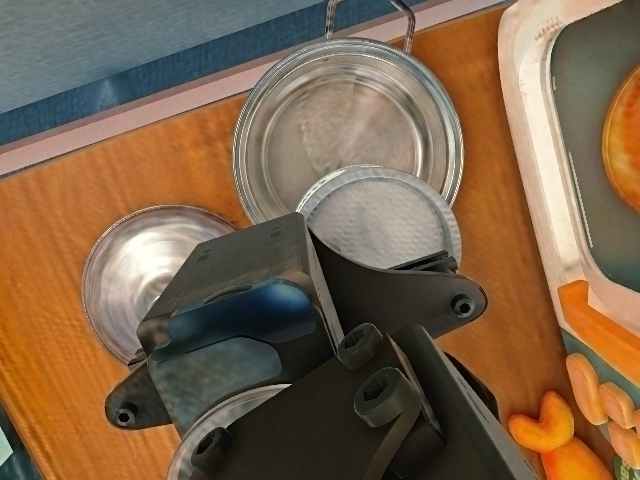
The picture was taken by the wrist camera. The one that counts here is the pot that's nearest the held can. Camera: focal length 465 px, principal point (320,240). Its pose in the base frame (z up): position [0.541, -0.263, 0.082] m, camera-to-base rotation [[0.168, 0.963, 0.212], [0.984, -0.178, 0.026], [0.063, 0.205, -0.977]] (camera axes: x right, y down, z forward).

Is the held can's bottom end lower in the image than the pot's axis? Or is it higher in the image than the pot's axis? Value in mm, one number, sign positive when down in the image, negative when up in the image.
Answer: 33.5

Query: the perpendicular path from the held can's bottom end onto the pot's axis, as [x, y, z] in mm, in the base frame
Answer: [-34.0, -0.3, 0.0]

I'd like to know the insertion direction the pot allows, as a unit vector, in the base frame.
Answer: [0.00, 0.00, -1.00]

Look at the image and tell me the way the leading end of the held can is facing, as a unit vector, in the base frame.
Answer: [0.01, 0.01, -1.00]

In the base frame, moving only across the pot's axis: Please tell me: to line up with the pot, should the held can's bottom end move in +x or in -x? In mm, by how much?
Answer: 34.0 mm -x

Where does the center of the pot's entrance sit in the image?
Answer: (349,161)

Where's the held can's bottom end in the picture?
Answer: (363,238)

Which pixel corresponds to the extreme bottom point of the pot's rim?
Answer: (348,270)

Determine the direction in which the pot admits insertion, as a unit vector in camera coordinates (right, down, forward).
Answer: [-0.06, -0.20, 0.98]

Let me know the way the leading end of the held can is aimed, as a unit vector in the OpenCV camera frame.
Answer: [-0.06, -0.20, 0.98]

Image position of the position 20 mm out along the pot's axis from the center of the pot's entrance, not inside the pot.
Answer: (356,163)

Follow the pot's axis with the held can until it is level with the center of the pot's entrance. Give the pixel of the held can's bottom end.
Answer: (362,237)
